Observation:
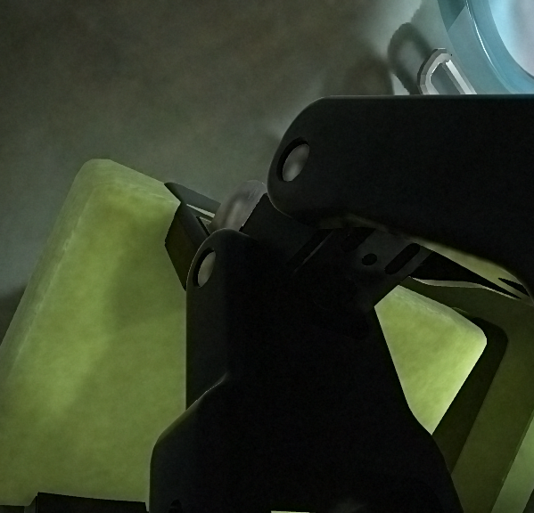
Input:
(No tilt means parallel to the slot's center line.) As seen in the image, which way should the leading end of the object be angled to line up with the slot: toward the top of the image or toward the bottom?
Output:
top
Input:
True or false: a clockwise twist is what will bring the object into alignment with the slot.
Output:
False
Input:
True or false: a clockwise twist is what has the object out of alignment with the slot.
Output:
True
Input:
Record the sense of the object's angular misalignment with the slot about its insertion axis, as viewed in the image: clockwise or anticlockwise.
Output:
clockwise
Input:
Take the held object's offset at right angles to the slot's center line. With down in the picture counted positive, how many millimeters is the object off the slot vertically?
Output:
-1.8 mm
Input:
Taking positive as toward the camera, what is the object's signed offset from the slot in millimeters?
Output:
-2.6 mm
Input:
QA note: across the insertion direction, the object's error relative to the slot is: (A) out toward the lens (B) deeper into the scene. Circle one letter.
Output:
B
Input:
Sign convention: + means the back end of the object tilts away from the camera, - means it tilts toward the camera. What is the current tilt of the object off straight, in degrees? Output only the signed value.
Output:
+4
